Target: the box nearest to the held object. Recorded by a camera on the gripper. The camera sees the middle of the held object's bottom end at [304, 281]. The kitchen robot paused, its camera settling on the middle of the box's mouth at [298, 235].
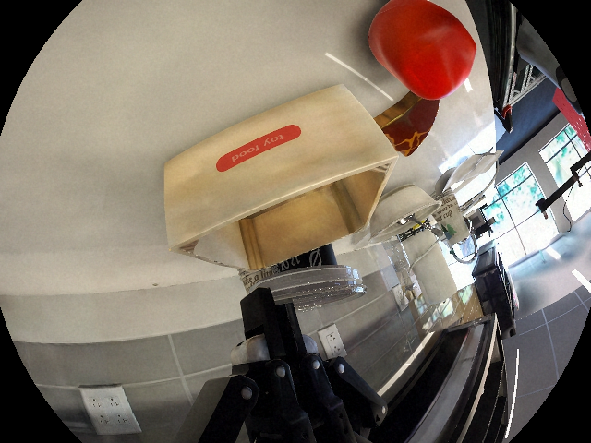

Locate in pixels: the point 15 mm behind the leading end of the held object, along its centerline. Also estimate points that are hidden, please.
[308, 302]
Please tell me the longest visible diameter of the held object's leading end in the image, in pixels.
100 px
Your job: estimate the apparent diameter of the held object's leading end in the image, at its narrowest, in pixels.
22 px
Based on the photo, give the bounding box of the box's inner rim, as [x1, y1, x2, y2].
[176, 160, 389, 271]
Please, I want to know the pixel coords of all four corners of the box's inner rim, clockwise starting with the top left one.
[176, 246], [389, 160], [363, 228], [254, 271]
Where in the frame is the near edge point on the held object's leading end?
[299, 268]
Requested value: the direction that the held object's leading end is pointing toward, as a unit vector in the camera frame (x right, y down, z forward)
[-0.15, -0.86, 0.48]
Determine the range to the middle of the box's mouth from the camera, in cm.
16.0 cm
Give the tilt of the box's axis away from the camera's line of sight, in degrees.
73 deg
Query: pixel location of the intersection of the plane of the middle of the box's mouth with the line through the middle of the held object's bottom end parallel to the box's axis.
[288, 236]
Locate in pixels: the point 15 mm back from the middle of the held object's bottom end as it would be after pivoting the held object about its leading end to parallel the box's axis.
[311, 301]
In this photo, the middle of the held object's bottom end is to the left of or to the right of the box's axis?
Left
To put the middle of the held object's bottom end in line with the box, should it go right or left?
Right
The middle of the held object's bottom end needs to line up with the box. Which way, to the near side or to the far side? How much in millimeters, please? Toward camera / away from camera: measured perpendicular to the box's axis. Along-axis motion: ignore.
Hard to tell from this view: probably between 3 mm to the far side and 15 mm to the far side. I'd look again from closer, or from another side.
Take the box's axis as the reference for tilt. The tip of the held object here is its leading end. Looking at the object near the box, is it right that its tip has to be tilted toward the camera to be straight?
Yes
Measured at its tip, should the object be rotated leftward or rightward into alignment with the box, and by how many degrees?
Leftward, 10°
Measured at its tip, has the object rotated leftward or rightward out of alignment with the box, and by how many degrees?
Rightward, 10°
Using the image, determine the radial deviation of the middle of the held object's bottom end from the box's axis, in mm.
10 mm
